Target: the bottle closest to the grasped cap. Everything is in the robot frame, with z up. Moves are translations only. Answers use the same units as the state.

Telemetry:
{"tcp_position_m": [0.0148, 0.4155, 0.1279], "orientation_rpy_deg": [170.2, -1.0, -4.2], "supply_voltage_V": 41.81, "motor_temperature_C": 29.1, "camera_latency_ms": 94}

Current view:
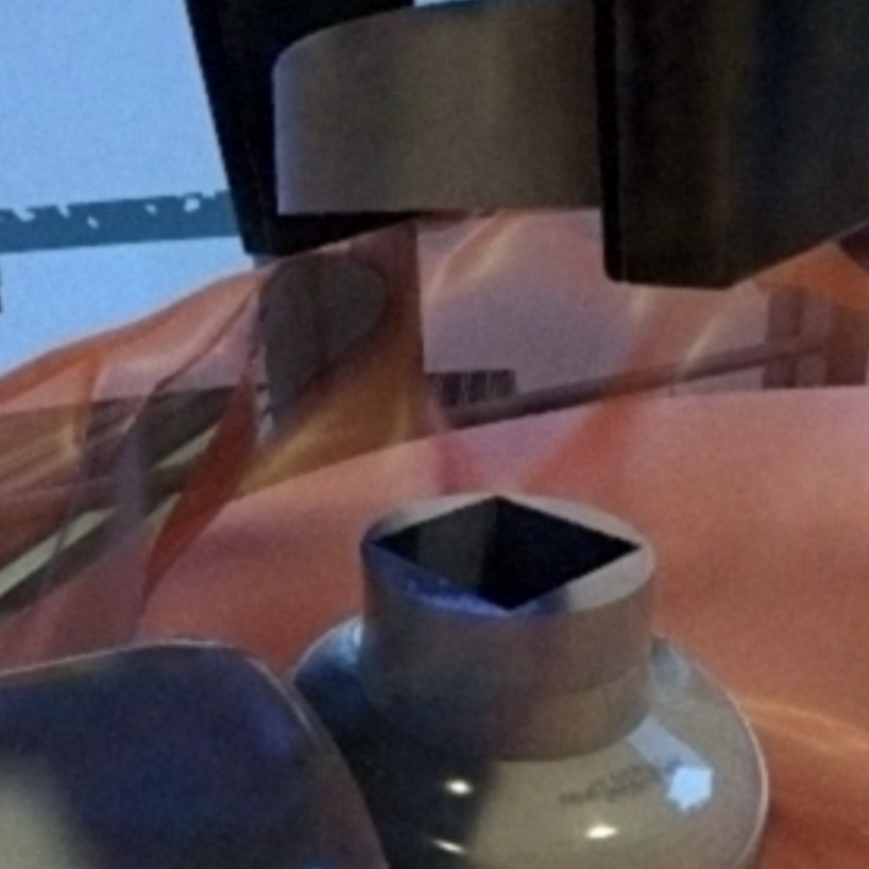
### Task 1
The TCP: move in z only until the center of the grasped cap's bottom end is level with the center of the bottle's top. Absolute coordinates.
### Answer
[0.0148, 0.4155, 0.0927]

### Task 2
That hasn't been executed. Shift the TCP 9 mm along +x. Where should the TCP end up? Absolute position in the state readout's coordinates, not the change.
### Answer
[0.0238, 0.4155, 0.1279]

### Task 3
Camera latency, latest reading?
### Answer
94 ms
